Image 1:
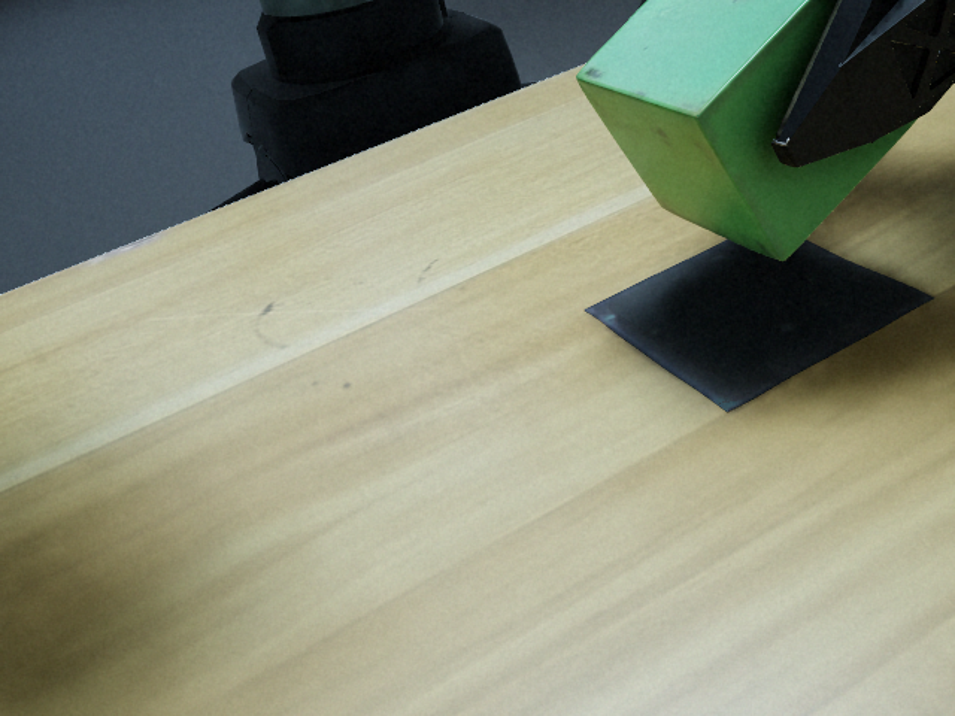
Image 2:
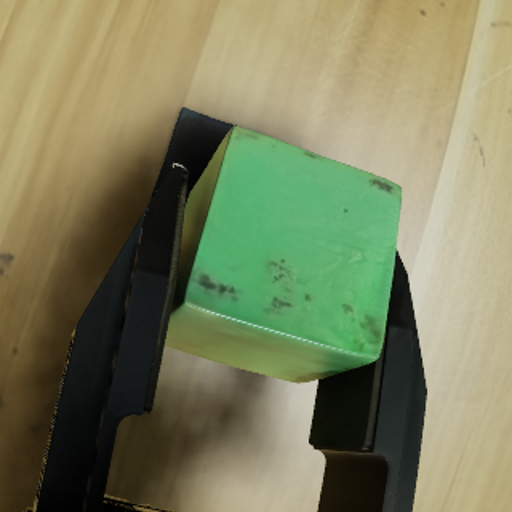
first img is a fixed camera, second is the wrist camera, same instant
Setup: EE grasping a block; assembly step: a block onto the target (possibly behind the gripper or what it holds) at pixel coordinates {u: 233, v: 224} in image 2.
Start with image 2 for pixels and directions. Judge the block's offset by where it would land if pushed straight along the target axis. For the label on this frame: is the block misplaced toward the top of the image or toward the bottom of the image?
Bottom
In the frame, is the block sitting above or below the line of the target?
Below
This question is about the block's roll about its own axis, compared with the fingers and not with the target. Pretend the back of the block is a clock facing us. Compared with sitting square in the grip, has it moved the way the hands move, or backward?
It has moved the way the hands move, 3°.
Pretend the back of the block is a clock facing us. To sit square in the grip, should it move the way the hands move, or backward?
It should move backward, 3°.
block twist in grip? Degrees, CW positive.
+3°
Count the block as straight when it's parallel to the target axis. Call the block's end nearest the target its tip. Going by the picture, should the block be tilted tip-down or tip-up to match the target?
tip-up
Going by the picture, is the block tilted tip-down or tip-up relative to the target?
tip-down
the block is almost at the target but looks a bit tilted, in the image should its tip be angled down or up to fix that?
its tip should be angled up.
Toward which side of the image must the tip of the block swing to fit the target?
Right
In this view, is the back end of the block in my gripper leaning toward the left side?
No
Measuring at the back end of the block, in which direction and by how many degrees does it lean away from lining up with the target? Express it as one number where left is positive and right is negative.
-11°
